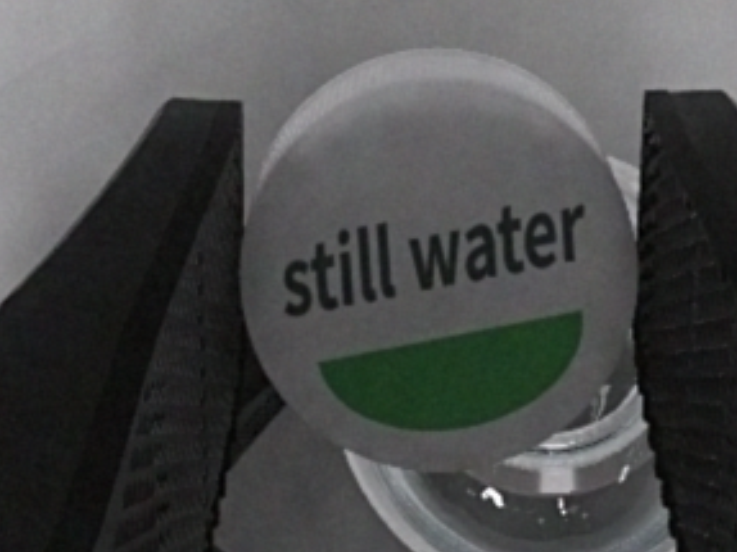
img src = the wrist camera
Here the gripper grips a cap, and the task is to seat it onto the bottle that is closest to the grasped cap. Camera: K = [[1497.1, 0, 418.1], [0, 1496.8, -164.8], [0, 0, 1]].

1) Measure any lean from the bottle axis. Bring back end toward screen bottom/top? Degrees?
Toward screen top, 26°
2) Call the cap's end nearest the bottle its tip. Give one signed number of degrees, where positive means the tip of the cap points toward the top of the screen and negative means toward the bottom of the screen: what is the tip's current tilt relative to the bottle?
26
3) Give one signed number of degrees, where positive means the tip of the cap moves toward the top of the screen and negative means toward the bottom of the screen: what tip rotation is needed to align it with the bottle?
-26
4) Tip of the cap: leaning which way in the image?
Left
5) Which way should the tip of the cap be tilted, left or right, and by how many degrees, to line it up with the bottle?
Right, 5 degrees
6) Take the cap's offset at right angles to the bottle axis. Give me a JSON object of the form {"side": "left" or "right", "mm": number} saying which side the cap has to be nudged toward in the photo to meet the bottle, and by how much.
{"side": "right", "mm": 8.9}
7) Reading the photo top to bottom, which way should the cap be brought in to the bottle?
Toward the bottom
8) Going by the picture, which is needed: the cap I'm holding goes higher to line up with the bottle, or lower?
lower
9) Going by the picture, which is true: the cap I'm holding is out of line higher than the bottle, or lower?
higher
